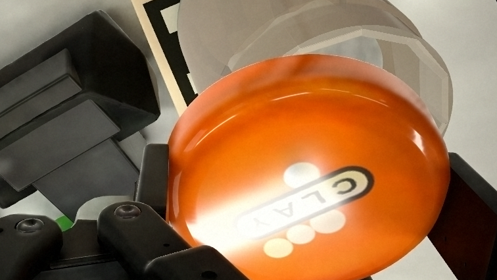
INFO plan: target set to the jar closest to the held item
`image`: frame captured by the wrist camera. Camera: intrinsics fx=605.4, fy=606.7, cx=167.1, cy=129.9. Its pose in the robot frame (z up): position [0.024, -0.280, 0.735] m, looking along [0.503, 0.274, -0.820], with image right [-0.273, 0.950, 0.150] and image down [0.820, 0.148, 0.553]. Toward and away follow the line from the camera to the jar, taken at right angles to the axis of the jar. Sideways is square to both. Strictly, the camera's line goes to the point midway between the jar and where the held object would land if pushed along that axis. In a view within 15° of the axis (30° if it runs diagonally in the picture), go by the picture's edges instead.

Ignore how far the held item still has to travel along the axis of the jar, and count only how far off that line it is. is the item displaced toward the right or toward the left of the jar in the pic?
toward the left
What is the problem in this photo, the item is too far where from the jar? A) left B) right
A
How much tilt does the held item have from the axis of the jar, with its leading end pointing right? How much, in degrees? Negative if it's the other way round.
12
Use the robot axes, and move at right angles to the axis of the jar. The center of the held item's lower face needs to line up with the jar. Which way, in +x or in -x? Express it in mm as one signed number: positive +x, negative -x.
-6.2
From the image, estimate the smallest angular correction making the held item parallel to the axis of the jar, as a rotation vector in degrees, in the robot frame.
[-10, -7, 0]
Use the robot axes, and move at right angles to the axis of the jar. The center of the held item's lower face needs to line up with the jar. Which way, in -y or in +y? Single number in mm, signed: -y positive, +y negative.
-16.6
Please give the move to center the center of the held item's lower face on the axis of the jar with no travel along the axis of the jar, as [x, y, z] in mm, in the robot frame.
[-6.2, 16.6, 0.0]
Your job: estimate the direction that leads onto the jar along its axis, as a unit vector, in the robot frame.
[0.00, 0.00, -1.00]
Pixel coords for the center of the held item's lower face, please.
[297, 168]
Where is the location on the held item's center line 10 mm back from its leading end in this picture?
[302, 193]
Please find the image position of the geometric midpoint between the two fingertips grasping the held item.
[293, 167]
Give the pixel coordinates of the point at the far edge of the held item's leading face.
[348, 247]
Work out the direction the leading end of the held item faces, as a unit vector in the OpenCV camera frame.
[0.05, -0.61, 0.79]
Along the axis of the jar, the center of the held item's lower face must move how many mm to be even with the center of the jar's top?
12.3 mm
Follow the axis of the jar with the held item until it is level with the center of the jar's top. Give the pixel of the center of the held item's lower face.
[283, 142]
